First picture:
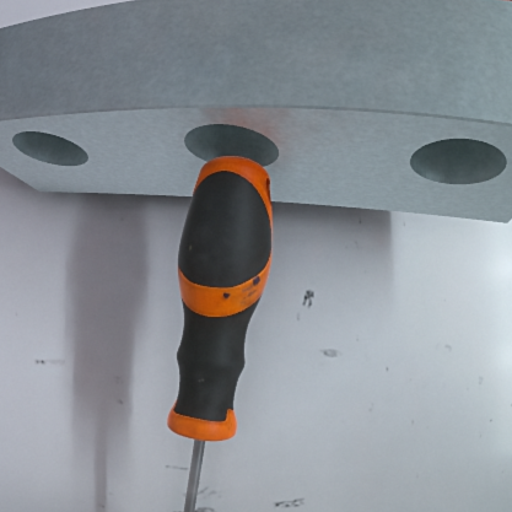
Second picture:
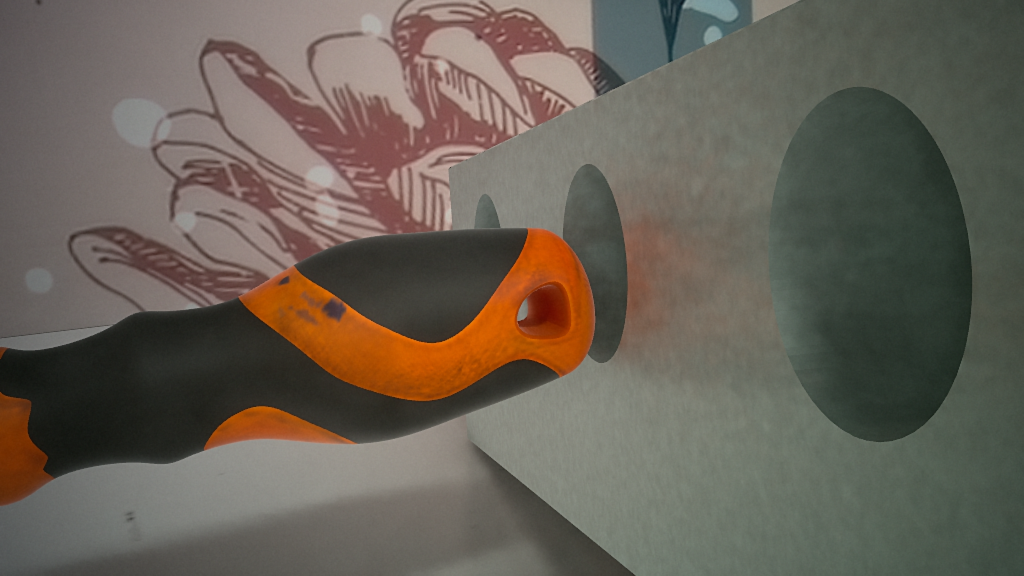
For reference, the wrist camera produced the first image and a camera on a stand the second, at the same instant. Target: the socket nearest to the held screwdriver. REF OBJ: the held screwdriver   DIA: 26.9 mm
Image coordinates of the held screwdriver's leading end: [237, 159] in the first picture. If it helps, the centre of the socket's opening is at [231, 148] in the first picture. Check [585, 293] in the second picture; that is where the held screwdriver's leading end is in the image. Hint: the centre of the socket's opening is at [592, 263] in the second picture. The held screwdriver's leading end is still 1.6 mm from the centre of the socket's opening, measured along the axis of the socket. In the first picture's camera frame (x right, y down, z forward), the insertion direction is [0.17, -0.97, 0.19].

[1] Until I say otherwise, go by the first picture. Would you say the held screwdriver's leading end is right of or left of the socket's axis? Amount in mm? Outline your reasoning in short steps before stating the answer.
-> Leading end at [237, 159], socket at [231, 148]
Gap along the axis ≈ 1.6 mm
Pushed straight in, it lands at [237, 154]
Its miss has a component of 7.5 px right
Scale that way ≈ 3.43 px/mm
Offset = 7.5 / 3.43 = 2.2 mm
So: Right, 2.2 mm
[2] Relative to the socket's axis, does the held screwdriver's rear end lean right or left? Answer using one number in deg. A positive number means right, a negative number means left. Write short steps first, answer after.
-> Leading end at [237, 159]
50 mm back along its center line: [214, 329]
If it were straight, that would be at [210, 329]
The difference has a component of 4.9 px right
At about 3.62 px/mm, that's 4.9 / 3.62 = 1.4 mm
Its rear end leans asin(1.4 / 50) = 2° that way, so its leading end points left
So: 2
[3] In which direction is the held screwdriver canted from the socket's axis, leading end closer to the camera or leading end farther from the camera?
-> Closer
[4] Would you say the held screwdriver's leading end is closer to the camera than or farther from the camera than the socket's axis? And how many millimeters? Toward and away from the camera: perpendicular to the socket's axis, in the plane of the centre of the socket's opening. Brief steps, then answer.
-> The first picture: leading end at [237, 159], socket at [231, 148]
The second picture: leading end at [585, 293], socket at [592, 263]
Let g be the gap along the axis, d the offset away from the first picture's camera, and s the offset to the right in the first picture
s ≈ 2.2 mm
In the first picture it looks 2.9 mm out along the axis: 0.9 g + 0.44 d = 2.9
In the second picture it looks 4.0 mm across the axis (down is positive): 0.95 d + 0.32 s = 4.0
Solving: g = 1.5 mm, d = 3.5 mm
So: Farther, 3.5 mm
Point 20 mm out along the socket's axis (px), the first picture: [220, 213]
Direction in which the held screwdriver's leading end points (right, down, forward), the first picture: [0.14, -0.99, 0.05]
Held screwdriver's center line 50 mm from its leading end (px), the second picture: [223, 376]
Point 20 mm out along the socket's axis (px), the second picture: [453, 274]
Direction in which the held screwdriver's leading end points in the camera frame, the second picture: [0.95, -0.21, 0.22]
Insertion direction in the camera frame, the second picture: [0.97, -0.08, 0.24]
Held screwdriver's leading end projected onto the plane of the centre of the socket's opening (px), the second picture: [596, 292]
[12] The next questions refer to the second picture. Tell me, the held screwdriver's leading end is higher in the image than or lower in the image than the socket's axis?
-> Lower
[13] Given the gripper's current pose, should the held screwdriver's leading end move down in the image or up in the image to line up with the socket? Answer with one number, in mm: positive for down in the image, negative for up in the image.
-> -4.0
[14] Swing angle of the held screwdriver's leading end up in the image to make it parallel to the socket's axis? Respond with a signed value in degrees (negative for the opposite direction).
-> -8
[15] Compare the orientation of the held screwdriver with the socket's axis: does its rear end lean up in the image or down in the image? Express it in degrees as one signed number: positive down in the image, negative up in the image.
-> 8
